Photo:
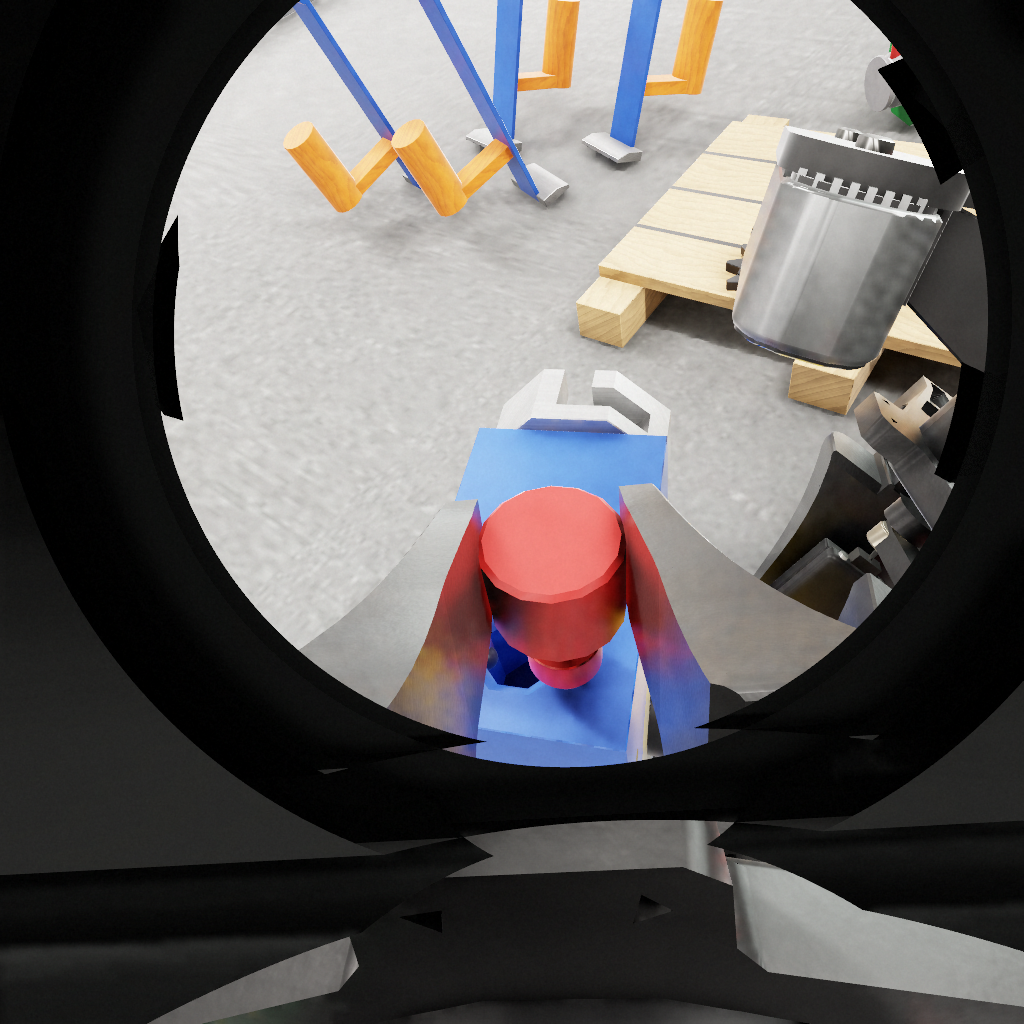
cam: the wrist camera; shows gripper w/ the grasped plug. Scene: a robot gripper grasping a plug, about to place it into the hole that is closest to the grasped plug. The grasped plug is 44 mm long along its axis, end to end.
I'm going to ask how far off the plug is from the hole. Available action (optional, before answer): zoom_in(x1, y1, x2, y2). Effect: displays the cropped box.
zoom_in(370, 480, 660, 770)
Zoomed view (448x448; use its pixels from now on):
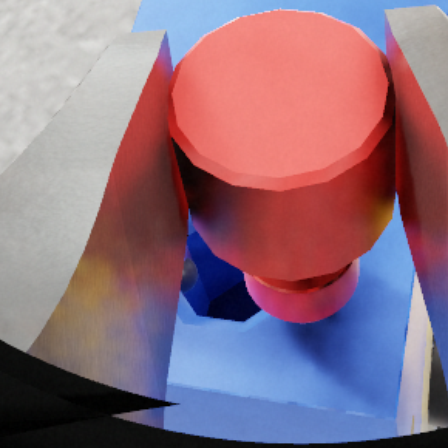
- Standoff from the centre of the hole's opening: 0.21 cm
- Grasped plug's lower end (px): [303, 284]
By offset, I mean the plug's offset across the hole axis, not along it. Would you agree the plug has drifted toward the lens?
Yes
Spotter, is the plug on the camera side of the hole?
Yes
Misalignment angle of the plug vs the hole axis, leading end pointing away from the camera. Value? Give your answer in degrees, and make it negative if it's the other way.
-2
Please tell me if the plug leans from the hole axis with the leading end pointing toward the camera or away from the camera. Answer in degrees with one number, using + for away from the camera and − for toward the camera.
-2
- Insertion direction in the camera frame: [0.18, 0.61, 0.77]
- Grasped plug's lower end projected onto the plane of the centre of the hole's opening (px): [305, 291]
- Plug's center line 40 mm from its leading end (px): [281, 110]
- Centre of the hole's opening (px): [230, 258]
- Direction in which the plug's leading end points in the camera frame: [0.12, 0.66, 0.74]
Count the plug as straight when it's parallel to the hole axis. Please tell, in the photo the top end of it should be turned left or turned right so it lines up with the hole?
left
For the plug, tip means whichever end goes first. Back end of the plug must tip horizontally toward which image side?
Left
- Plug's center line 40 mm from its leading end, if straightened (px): [260, 128]
